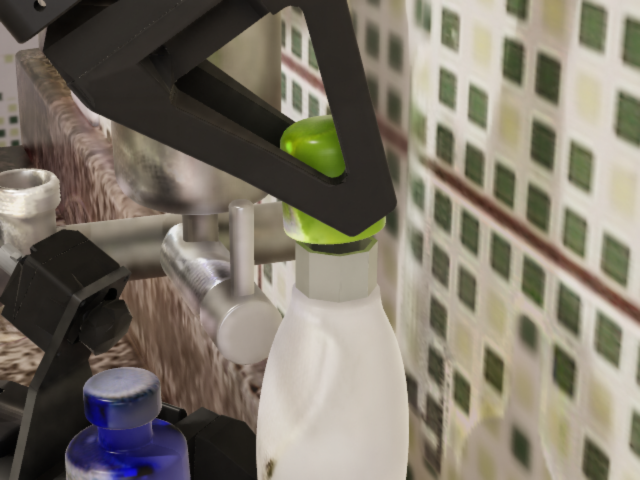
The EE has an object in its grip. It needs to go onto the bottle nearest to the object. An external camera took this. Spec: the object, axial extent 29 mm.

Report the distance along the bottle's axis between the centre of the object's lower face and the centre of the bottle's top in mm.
3.1 mm

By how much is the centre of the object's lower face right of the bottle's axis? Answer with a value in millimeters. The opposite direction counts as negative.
-0.5

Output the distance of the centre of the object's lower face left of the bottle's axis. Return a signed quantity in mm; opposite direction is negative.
0.5

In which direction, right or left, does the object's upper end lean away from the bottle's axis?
Left

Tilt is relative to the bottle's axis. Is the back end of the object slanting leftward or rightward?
It slants leftward.

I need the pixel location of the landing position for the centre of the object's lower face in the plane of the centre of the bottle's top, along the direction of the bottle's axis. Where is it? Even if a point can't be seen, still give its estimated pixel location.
(334, 238)

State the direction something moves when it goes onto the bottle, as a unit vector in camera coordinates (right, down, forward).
[-0.01, 0.93, 0.37]

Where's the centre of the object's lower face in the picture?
(334, 227)

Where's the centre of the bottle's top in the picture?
(336, 240)

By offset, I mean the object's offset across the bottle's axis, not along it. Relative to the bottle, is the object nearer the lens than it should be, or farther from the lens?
Farther

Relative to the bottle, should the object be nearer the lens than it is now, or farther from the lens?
Nearer

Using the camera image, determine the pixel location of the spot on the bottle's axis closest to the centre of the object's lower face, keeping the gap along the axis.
(337, 229)
